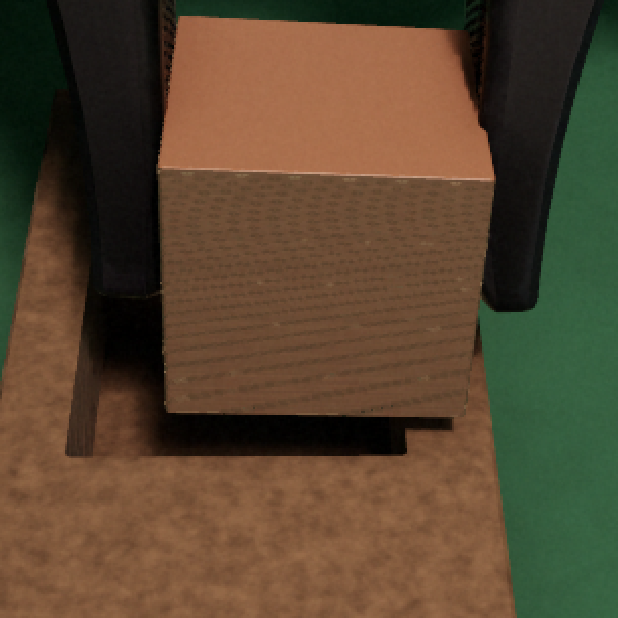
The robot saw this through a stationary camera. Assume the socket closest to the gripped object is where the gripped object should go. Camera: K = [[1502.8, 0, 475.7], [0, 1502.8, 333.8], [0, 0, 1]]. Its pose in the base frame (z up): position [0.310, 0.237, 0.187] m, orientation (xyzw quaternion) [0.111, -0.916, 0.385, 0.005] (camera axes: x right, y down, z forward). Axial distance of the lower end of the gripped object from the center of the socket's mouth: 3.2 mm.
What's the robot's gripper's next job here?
Swing the gripped object's rear end 7° closer to the camera, pivoting on its bottom. Move the gripped object 8.2 mm left. Then slide it straight in.
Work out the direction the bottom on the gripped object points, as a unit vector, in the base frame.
[-0.01, 0.11, -0.99]
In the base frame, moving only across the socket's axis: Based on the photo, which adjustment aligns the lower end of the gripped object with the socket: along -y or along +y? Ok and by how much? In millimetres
+y, 1.0 mm
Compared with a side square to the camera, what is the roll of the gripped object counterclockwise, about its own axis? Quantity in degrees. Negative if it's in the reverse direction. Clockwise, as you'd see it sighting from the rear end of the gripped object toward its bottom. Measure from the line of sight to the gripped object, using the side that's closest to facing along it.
+2
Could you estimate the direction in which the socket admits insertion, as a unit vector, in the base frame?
[0.00, 0.00, -1.00]
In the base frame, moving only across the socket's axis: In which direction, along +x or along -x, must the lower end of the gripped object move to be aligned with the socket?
+x
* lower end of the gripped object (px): (316, 327)
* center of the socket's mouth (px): (242, 339)
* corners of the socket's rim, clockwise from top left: (94, 235), (392, 239), (407, 455), (64, 457)
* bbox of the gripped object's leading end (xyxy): [165, 245, 465, 420]
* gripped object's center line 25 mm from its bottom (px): (325, 131)
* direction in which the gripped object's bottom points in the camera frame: [-0.10, 0.78, 0.62]
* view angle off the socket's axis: 45°
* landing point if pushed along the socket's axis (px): (315, 348)
